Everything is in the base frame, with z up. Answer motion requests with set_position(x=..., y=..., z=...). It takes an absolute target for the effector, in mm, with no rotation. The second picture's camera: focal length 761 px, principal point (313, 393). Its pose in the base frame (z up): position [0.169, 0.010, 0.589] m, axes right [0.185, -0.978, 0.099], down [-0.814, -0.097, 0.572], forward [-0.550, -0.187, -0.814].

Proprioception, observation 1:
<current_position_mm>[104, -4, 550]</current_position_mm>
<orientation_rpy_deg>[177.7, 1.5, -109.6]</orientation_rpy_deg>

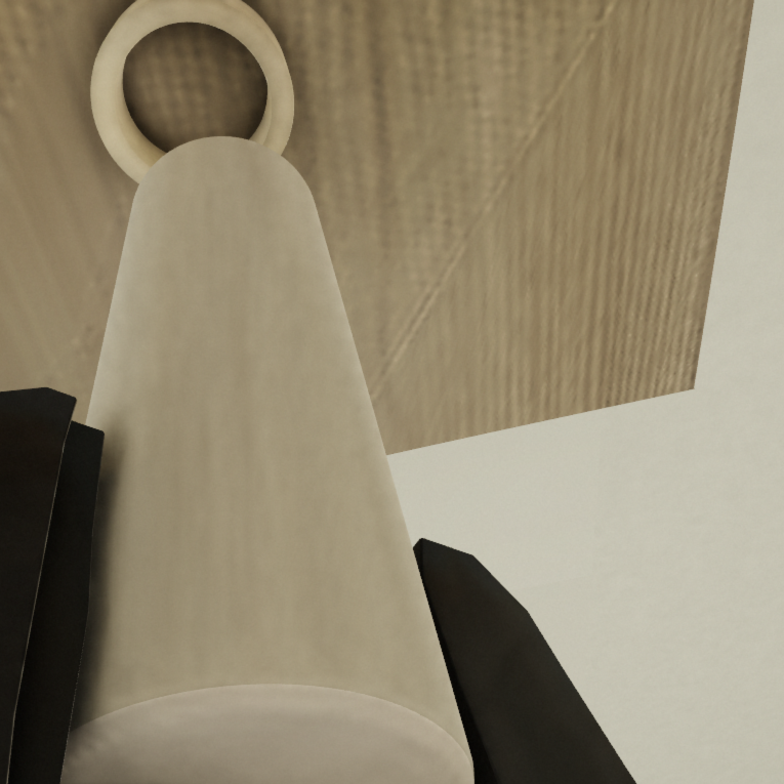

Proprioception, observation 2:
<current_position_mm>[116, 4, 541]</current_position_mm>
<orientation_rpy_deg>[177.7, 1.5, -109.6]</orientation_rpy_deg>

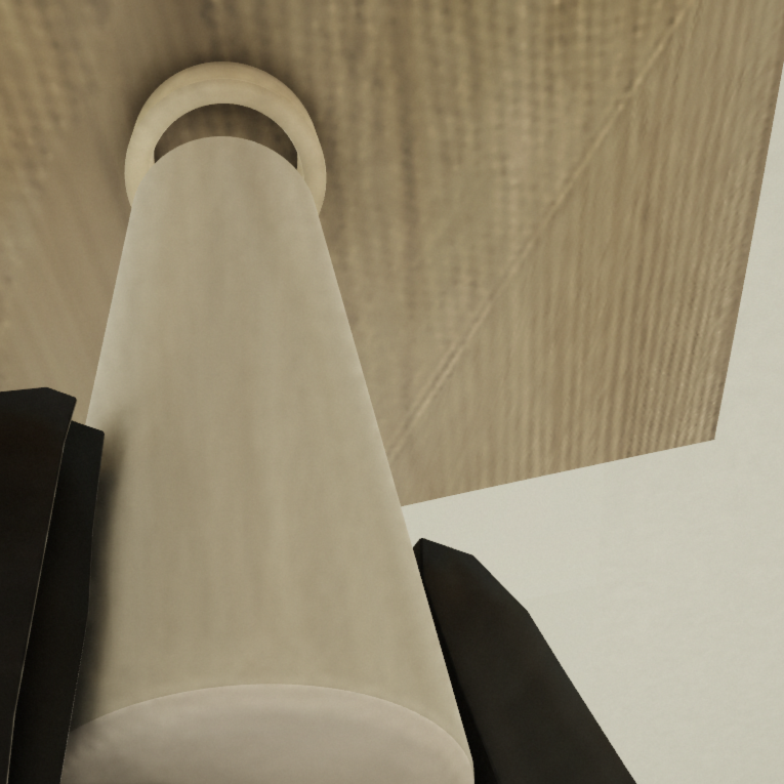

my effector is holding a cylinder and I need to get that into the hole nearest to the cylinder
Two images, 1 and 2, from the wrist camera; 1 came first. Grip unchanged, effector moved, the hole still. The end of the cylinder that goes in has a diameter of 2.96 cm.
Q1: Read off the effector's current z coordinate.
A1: 541
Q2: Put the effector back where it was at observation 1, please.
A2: set_position(x=104, y=-4, z=550)
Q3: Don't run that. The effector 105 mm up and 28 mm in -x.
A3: set_position(x=88, y=4, z=646)
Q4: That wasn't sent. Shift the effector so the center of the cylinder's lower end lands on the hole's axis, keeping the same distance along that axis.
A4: set_position(x=109, y=3, z=541)
